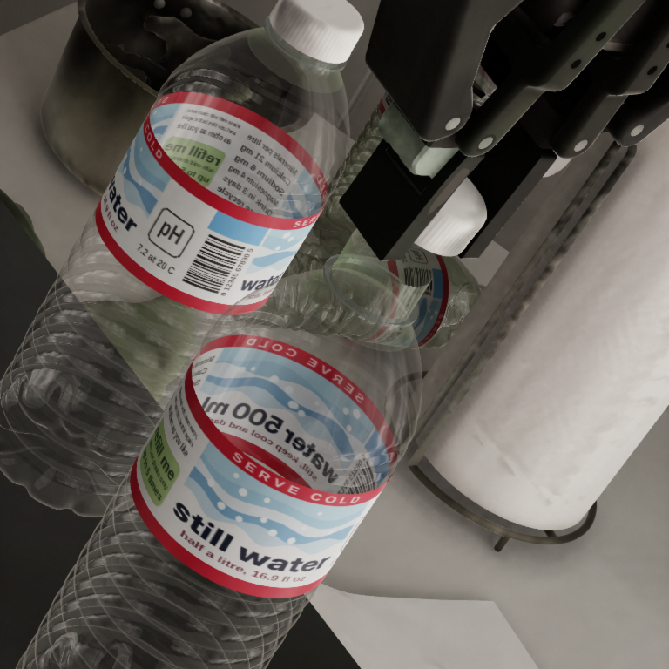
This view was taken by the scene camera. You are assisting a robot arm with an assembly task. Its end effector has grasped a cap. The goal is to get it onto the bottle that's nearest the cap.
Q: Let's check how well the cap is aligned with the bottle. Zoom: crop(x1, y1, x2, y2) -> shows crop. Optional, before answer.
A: crop(260, 120, 520, 380)
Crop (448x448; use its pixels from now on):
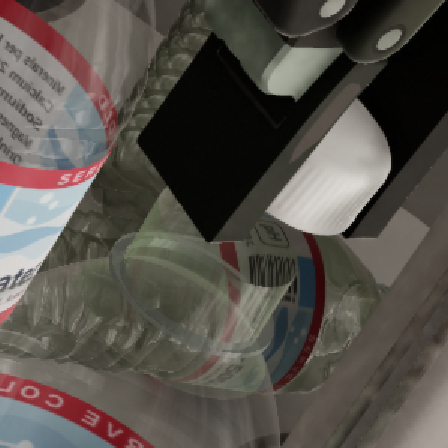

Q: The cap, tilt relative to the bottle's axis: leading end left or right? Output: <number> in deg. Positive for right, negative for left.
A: -7

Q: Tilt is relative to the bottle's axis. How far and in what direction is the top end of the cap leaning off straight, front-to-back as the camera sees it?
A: 2° toward the camera

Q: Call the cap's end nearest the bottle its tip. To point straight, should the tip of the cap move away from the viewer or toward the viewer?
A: toward

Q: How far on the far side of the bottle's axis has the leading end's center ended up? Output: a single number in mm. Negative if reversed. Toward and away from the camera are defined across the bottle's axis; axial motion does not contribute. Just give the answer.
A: +3.6

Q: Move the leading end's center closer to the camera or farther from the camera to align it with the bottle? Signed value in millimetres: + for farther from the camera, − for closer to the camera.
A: -3.6

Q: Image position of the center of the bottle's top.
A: (194, 289)

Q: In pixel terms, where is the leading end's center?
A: (279, 167)

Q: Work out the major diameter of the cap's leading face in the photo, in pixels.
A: 181 px

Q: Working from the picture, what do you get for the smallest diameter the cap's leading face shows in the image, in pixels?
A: 84 px

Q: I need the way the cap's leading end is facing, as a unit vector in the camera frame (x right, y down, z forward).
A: [-0.55, 0.66, 0.52]

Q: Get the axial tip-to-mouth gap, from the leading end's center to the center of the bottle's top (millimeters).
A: 23.3 mm

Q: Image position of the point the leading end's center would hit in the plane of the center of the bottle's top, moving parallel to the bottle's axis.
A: (206, 283)

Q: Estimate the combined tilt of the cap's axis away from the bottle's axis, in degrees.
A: 7 degrees
